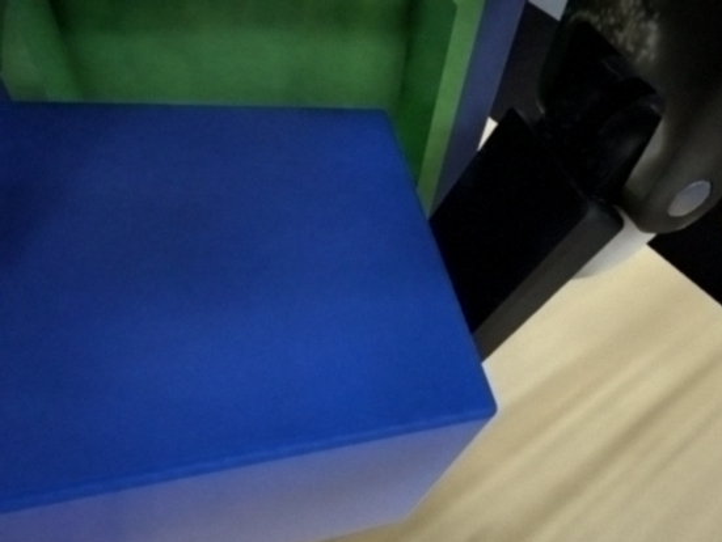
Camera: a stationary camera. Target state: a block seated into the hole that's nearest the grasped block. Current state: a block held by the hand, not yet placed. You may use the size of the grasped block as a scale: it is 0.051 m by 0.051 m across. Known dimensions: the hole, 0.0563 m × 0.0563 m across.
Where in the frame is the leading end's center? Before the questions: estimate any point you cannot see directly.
(226, 228)

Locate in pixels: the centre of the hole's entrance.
(269, 167)

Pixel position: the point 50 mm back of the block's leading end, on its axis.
(257, 516)

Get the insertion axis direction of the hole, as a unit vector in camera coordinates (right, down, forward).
[-0.29, -0.79, 0.54]

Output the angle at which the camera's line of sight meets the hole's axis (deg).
38°

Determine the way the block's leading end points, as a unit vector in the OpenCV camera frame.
[-0.27, -0.83, 0.49]

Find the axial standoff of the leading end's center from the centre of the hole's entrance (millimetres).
3.6 mm

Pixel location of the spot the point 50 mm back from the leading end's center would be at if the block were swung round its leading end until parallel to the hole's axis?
(261, 508)

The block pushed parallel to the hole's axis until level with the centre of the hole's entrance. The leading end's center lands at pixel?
(224, 214)

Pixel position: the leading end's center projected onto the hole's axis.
(272, 181)

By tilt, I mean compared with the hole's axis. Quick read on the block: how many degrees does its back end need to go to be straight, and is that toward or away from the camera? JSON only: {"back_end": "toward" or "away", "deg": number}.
{"back_end": "toward", "deg": 4}

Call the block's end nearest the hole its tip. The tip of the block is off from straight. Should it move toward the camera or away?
away

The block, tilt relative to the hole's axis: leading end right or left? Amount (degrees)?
right, 1°

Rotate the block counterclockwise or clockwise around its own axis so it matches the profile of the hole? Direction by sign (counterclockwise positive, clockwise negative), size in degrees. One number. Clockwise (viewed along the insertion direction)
1

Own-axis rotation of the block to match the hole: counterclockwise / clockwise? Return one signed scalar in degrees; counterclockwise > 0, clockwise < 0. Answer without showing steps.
1

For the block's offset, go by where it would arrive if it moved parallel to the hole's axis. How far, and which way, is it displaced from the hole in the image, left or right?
8.7 mm left

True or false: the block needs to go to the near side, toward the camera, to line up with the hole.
True
